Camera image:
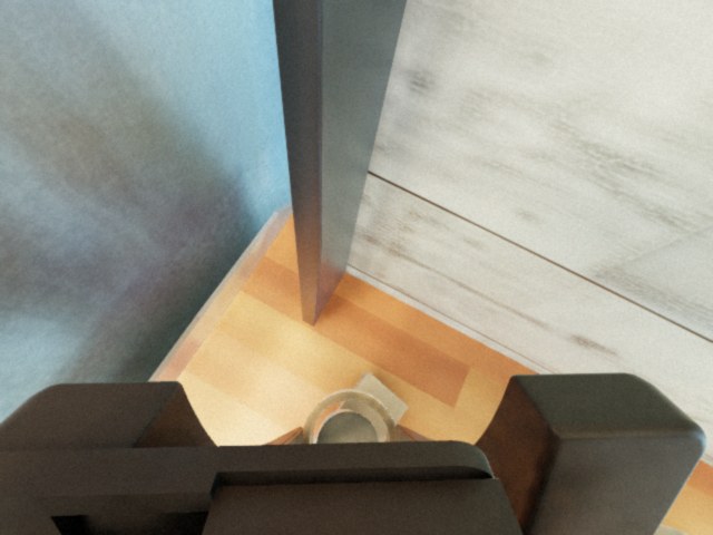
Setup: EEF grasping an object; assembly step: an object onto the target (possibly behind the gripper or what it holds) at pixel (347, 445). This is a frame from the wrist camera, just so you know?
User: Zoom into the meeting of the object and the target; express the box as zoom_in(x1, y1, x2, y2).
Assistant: zoom_in(260, 370, 410, 520)
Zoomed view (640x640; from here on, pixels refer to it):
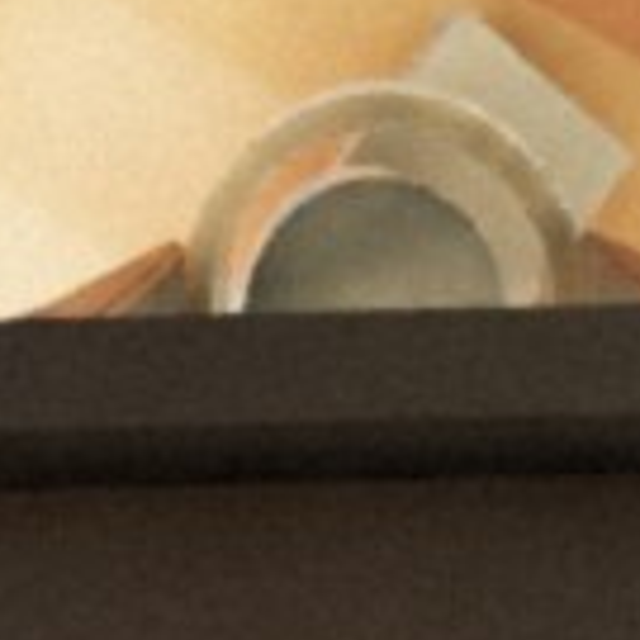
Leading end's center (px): (383, 279)
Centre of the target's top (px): (375, 322)
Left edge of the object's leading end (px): (193, 279)
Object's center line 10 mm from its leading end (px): (383, 301)
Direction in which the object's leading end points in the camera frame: [-0.02, 0.26, 0.96]
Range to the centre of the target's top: 17.6 cm
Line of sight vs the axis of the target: 8 degrees
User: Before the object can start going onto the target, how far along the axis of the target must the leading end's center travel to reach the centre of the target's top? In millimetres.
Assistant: Unclear from nearly end-on: roughly 0 to 19 mm. A side view would settle it.
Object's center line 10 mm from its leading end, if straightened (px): (391, 291)
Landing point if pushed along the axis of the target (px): (381, 276)
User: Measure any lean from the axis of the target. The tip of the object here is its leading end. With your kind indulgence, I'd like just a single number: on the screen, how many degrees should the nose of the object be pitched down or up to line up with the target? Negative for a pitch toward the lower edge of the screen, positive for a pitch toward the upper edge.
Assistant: -5°
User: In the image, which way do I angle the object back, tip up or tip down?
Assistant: Tip down
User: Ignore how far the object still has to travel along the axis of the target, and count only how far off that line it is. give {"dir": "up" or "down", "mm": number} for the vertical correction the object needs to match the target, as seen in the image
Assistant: {"dir": "down", "mm": 4.4}
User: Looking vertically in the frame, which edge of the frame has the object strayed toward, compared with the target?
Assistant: The top edge
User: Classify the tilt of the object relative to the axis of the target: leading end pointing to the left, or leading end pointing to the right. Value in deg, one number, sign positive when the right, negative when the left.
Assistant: 4
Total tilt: 6 degrees
